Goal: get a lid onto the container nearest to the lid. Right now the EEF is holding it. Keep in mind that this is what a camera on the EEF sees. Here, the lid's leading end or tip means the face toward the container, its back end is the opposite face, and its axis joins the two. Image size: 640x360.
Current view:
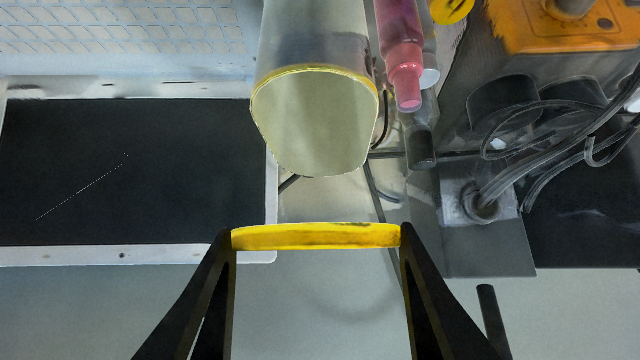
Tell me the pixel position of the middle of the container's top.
(318, 142)
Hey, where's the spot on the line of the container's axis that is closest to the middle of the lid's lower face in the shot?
(319, 233)
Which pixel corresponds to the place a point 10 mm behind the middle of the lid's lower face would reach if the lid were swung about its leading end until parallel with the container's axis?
(320, 247)
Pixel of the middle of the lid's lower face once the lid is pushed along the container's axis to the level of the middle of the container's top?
(319, 140)
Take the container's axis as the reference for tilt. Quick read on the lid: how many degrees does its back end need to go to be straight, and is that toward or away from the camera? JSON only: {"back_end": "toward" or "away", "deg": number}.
{"back_end": "toward", "deg": 4}
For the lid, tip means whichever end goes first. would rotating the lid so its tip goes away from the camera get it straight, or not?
yes
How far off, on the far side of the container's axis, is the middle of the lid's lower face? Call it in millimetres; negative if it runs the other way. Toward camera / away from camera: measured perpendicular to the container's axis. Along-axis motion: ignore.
-5
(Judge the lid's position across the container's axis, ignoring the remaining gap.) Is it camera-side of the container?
Yes.
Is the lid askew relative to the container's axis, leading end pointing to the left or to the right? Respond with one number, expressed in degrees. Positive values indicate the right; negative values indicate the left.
0
